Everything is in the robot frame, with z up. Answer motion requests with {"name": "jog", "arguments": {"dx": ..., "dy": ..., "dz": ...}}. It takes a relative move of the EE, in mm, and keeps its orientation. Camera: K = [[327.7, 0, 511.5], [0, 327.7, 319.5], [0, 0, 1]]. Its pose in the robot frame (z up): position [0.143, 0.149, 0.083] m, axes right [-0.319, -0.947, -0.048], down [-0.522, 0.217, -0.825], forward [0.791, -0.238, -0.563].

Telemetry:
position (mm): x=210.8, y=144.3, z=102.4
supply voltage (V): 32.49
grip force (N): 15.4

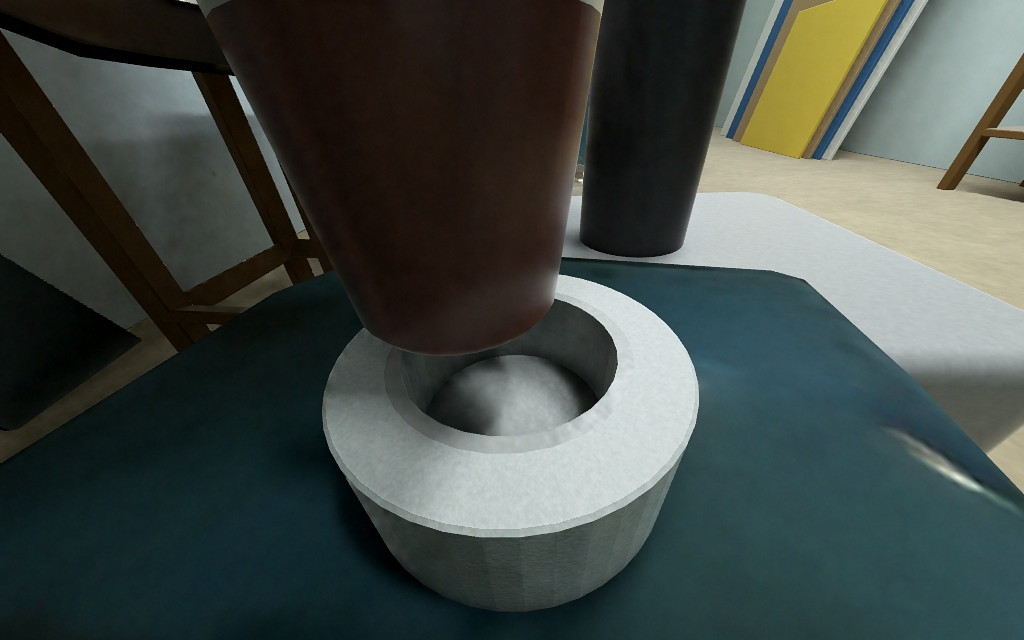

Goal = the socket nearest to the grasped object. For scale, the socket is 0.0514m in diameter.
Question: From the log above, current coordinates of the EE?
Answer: x=210.8, y=144.3, z=102.4
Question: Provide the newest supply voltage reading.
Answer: 32.49 V
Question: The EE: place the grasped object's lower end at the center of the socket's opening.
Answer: {"name": "jog", "arguments": {"dx": -9.8, "dy": -8.5, "dz": -9.6}}
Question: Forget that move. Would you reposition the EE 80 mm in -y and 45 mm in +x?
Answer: {"name": "jog", "arguments": {"dx": 45.0, "dy": -80.0, "dz": 0.0}}
